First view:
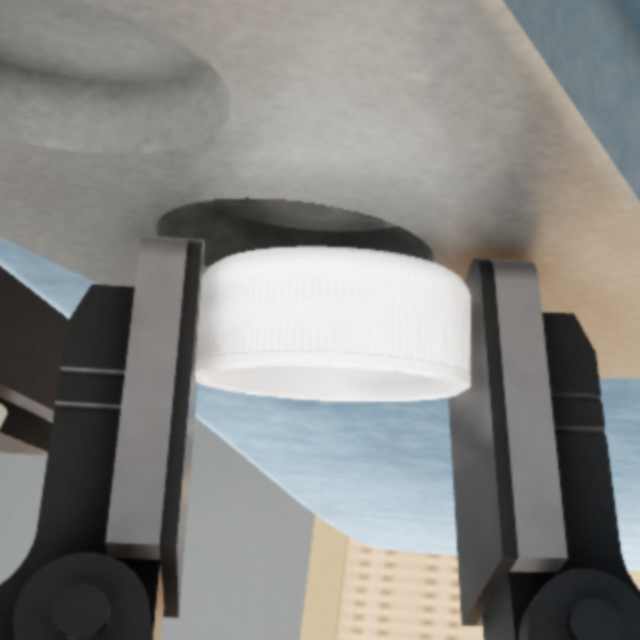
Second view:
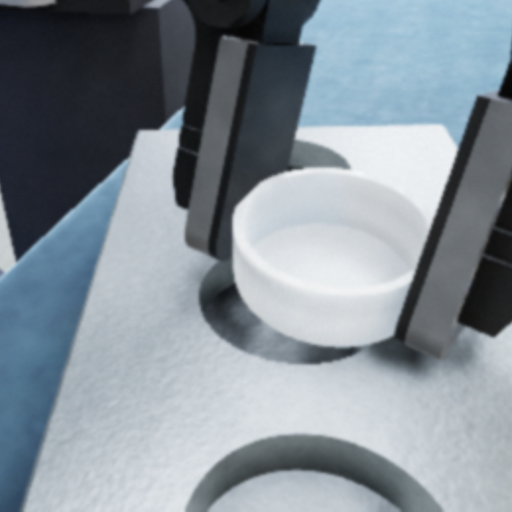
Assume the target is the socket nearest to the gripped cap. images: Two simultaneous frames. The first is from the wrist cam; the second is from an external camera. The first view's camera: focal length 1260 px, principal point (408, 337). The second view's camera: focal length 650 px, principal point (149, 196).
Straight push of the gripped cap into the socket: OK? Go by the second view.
Not yet. Swing the gripped cap's back end 5.1° farther from the camera, pivoting on its leading end. Move the gripped cap 5.6 mm left. Then guide it straight in.
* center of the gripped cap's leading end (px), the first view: (336, 273)
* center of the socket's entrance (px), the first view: (295, 247)
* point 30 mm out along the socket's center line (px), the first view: (267, 498)
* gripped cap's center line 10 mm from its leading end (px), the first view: (332, 357)
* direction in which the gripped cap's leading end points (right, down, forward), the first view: [0.03, -0.99, 0.17]
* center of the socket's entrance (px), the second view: (292, 295)
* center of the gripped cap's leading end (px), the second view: (326, 282)
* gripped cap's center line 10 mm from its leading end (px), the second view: (331, 238)
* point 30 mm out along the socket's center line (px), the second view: (299, 143)
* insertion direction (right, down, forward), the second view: [0.08, 0.86, 0.51]
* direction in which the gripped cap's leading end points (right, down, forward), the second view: [0.07, 0.80, 0.59]
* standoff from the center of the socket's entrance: 3.3 mm
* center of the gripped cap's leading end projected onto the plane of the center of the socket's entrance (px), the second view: (325, 297)
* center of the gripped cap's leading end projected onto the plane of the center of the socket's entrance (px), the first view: (339, 246)
